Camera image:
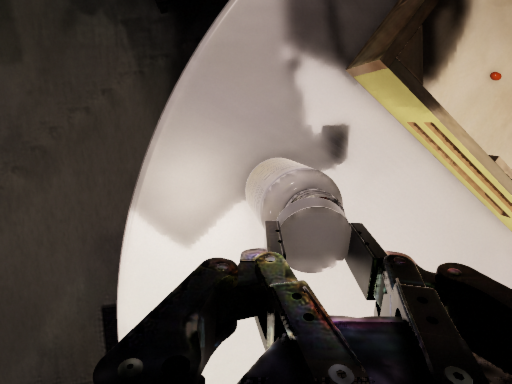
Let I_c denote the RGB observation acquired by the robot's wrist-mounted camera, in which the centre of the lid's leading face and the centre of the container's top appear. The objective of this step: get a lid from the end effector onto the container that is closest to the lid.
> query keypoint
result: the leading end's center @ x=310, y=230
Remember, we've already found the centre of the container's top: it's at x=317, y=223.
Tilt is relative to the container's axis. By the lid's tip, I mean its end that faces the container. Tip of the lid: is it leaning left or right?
Right.
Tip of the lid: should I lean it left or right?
Left.
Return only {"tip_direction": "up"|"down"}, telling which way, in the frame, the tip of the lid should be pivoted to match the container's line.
{"tip_direction": "down"}
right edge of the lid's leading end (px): x=347, y=231
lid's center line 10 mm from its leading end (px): x=313, y=240
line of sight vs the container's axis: 28.8°
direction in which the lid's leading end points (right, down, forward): [-0.01, -0.39, 0.92]
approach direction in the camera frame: [-0.19, -0.22, 0.96]
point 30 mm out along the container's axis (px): x=341, y=243
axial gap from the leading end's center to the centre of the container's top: 10.3 mm
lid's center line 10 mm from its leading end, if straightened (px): x=317, y=237
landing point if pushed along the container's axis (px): x=304, y=224
